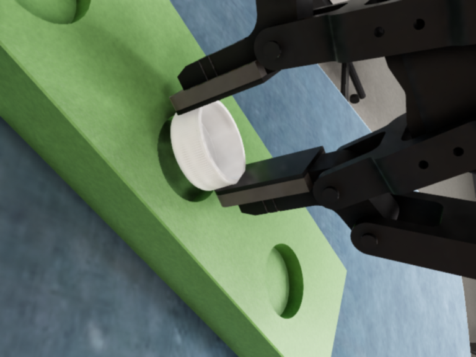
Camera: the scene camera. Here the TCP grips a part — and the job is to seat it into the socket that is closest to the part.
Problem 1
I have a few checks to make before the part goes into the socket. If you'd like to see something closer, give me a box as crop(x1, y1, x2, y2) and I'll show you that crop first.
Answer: crop(100, 80, 300, 280)
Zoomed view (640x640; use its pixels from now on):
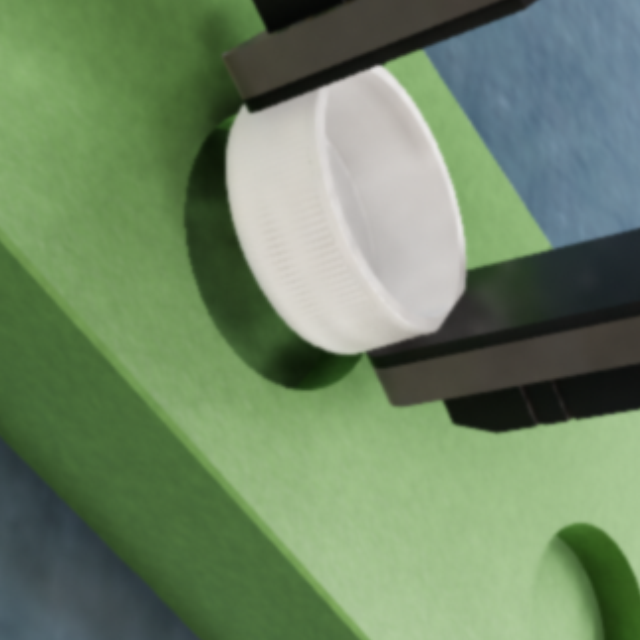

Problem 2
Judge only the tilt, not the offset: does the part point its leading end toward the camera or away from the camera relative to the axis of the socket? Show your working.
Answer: Leading end at (298, 226)
10 mm back along its center line: (372, 199)
If it were straight, that would be at (365, 206)
The difference has a component of 10.0 px away from the camera
At about 5.31 px/mm, that's 10.0 / 5.31 = 1.9 mm
Its tail end leans asin(1.9 / 10) = 11° that way, so its leading end points toward the camera
Answer: Toward

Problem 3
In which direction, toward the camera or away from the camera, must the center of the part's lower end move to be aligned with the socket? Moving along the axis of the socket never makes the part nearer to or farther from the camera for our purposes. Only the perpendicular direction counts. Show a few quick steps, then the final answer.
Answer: Leading end at (298, 226), socket at (289, 249)
Gap along the axis ≈ 3.0 mm
Pushed straight in, it lands at (279, 232)
Its miss has a component of 5.0 px toward the camera
Scale that way ≈ 5.53 px/mm
Offset = 5.0 / 5.53 = 0.9 mm
Answer: Away

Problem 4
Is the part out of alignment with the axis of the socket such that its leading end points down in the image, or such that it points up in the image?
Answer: Down

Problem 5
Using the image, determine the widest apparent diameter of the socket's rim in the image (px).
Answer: 286 px

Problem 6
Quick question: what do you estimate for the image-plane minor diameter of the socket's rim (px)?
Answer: 183 px

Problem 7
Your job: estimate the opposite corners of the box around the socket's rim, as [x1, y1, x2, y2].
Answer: [185, 111, 379, 390]

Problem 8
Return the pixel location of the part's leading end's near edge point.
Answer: (231, 244)

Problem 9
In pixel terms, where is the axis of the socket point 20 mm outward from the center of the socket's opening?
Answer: (426, 209)

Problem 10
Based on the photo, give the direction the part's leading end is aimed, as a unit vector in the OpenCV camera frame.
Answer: [-0.87, 0.27, 0.41]
